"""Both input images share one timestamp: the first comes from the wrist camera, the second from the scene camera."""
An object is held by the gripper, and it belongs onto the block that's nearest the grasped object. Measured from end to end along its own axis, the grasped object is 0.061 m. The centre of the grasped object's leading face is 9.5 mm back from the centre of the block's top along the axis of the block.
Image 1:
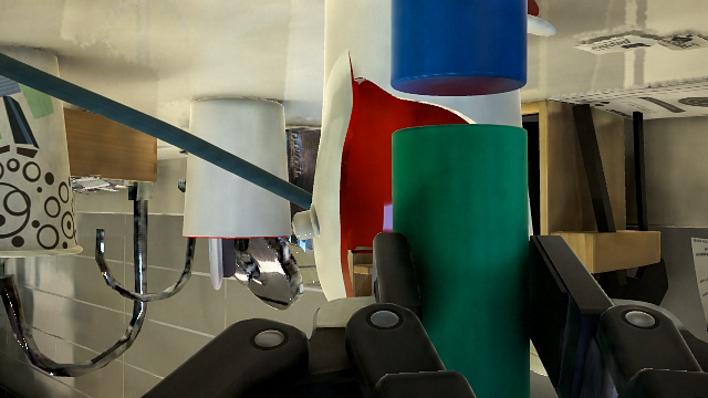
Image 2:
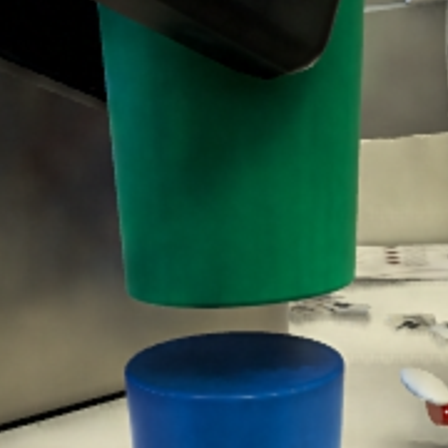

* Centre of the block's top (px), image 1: x=457, y=86
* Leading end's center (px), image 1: x=458, y=131
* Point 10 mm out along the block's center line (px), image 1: x=457, y=132
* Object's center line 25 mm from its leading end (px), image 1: x=459, y=244
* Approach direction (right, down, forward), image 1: [0.01, -1.00, 0.01]
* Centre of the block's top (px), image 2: x=231, y=357
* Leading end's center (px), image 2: x=237, y=285
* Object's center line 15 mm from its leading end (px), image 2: x=233, y=165
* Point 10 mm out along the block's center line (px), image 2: x=229, y=284
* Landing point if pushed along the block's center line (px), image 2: x=239, y=354
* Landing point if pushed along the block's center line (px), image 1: x=458, y=88
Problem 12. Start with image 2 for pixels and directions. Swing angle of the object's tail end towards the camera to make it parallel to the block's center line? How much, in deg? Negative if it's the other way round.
0
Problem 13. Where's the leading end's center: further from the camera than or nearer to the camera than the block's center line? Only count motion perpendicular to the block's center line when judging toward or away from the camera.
Further
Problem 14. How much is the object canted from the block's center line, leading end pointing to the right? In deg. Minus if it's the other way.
1
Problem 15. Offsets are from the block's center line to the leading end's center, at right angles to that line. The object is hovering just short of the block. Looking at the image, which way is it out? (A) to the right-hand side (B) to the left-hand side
A
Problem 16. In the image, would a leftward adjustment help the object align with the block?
Yes
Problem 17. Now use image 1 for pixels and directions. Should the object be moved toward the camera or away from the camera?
toward the camera
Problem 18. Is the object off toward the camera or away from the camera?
away from the camera
